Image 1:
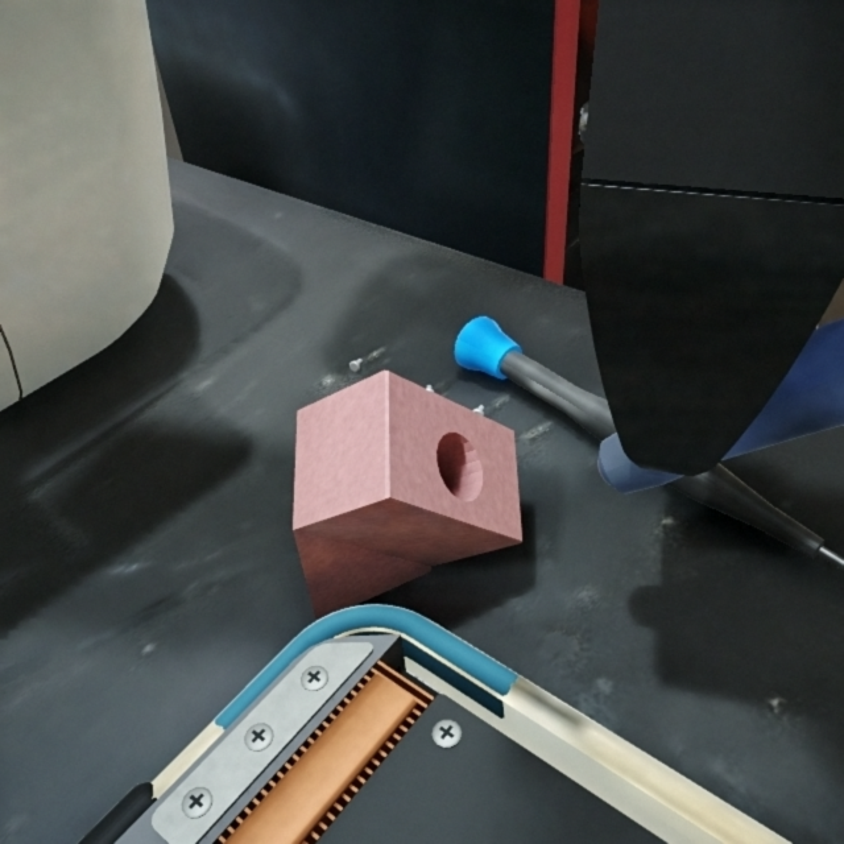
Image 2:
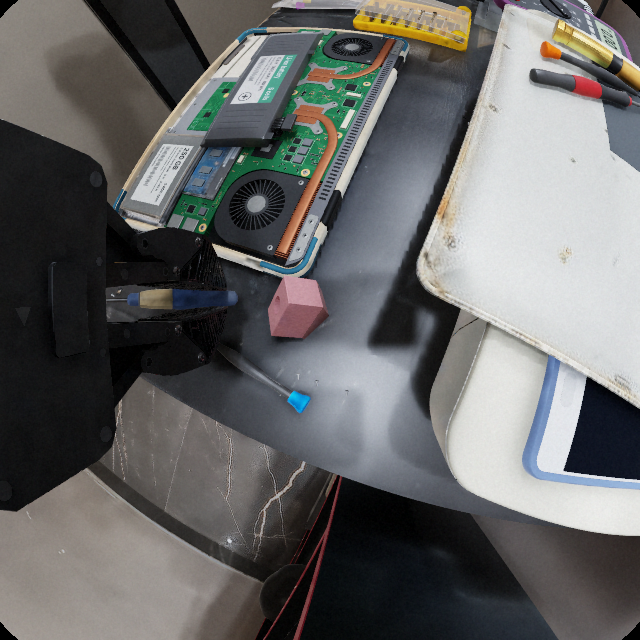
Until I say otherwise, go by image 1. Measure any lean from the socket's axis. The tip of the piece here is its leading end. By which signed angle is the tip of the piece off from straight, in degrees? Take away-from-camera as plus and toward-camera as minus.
-5°
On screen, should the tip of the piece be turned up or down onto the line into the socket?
up
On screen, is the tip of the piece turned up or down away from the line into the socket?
down
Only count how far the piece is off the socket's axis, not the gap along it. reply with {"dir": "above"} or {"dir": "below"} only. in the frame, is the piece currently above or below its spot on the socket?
{"dir": "below"}
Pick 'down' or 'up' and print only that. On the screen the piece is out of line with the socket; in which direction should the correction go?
up
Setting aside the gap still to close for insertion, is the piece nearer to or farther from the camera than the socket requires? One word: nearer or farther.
farther
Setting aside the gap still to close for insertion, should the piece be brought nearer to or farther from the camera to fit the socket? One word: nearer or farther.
nearer
